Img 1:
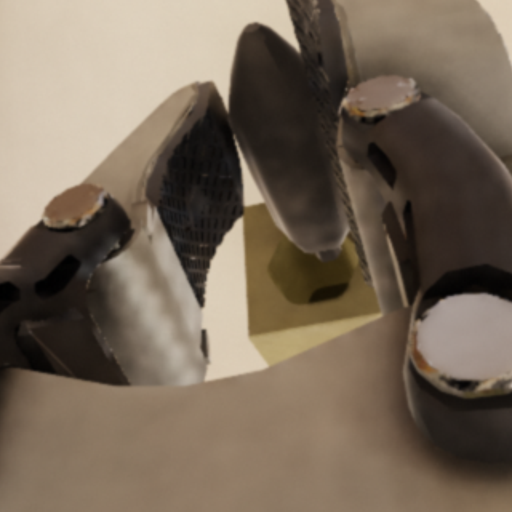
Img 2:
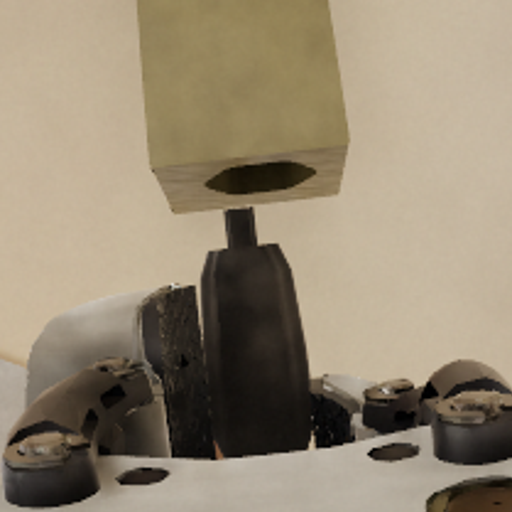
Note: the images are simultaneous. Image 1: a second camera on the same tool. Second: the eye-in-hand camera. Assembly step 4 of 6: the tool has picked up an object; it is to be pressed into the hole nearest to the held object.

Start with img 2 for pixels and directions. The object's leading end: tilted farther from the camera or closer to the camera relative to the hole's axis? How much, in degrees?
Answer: Closer, 12°

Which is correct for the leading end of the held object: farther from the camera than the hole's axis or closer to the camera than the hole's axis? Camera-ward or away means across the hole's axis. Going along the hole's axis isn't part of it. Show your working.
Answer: Img 2: leading end at (238, 208), hole at (260, 178)
Img 1: leading end at (328, 252), hole at (312, 262)
Let g be the gap along the axis, d the offset away from img 2's camera, and s the offset to the right in img 2
s ≈ -4.7 mm
In img 2 it looks 4.9 mm out along the axis: 0.96 g + 0.27 d = 4.9
In img 1 it looks 0.5 mm out along the axis: 0.52 g + 0.82 d + 0.24 s = 0.5
Solving: g = 5.5 mm, d = -1.5 mm
So: Closer

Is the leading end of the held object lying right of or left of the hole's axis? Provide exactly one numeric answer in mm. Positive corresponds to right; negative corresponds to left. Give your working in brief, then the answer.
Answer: Leading end at (238, 208), hole at (260, 178)
Gap along the axis ≈ 5.6 mm
Pushed straight in, it lands at (235, 179)
Its miss has a component of 25.2 px left
Scale that way ≈ 5.38 px/mm
Offset = 25.2 / 5.38 = 4.7 mm
So: -4.7
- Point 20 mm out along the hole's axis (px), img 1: (290, 215)
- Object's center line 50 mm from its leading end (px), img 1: (263, 61)
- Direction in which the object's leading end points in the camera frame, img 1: [0.30, 0.74, 0.60]
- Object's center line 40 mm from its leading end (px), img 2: (263, 424)
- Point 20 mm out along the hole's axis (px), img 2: (273, 284)
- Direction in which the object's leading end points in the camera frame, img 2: [-0.11, -0.99, 0.08]
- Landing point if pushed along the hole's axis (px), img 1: (333, 264)

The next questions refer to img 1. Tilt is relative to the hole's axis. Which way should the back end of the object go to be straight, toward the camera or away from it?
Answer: Toward the camera, by 11°.

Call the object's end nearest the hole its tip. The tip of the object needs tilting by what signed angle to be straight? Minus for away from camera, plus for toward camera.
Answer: -11°
